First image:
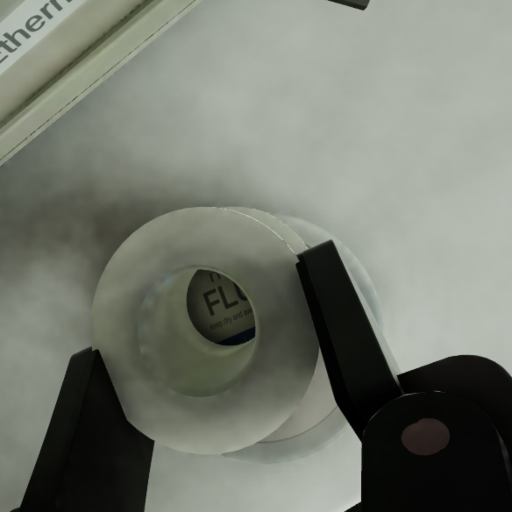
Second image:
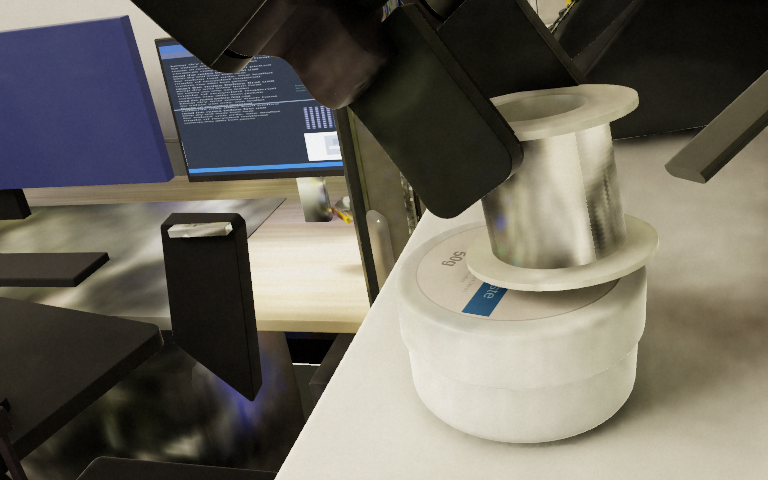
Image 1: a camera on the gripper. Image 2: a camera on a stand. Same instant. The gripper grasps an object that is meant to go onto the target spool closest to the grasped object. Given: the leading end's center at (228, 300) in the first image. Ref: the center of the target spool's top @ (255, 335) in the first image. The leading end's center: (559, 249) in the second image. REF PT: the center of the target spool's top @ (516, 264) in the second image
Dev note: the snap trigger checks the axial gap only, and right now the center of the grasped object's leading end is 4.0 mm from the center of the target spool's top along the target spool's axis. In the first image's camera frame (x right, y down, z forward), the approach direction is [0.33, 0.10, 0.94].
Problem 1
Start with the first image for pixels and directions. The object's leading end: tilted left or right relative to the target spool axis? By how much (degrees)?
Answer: Right, 1°
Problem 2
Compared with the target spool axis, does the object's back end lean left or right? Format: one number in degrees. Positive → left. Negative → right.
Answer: 1
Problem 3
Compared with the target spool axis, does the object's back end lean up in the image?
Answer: No
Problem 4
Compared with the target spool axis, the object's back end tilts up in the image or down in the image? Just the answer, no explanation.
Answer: Down
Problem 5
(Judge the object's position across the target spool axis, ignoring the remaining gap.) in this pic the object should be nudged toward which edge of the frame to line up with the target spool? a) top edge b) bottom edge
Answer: b
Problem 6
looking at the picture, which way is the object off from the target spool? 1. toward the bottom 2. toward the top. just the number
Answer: 2
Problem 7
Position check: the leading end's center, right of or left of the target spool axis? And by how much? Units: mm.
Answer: Left, 5.5 mm
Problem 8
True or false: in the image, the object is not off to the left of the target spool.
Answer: False
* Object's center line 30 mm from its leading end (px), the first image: (194, 323)
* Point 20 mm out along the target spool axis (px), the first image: (241, 343)
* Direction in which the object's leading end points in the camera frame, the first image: [0.35, -0.02, 0.94]
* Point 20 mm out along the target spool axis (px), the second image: (509, 184)
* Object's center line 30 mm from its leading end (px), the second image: (540, 118)
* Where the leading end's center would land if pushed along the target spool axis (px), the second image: (560, 265)
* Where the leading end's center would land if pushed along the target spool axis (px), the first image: (231, 300)
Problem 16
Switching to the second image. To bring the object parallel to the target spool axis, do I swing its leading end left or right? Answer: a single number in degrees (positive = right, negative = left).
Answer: -4
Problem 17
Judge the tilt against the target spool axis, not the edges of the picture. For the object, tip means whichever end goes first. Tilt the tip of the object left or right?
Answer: Left
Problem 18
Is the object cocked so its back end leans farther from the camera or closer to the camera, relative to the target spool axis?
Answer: Farther
